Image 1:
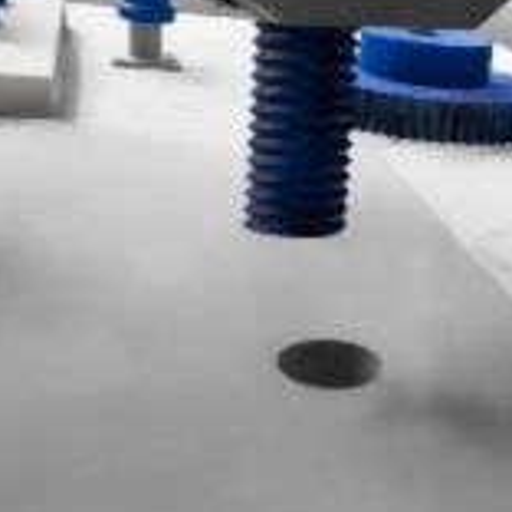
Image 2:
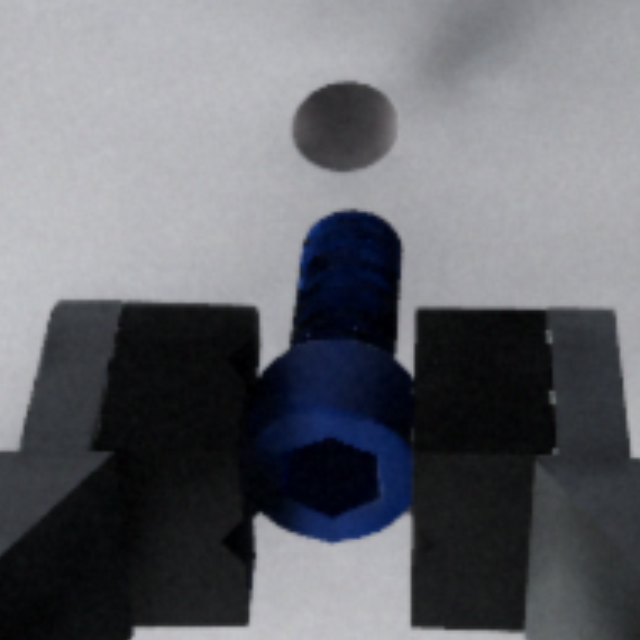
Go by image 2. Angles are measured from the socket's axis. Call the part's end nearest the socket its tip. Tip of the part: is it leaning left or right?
Right.

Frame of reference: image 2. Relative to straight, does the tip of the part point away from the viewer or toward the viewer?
away

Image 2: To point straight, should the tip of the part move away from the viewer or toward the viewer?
toward

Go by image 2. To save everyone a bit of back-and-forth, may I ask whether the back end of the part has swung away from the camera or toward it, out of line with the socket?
Toward

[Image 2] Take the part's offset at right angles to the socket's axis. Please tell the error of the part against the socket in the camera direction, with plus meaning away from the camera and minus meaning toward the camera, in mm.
+3.8 mm

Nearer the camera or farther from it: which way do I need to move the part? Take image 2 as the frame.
Nearer the camera.

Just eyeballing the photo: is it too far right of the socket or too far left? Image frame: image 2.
It's too far left.
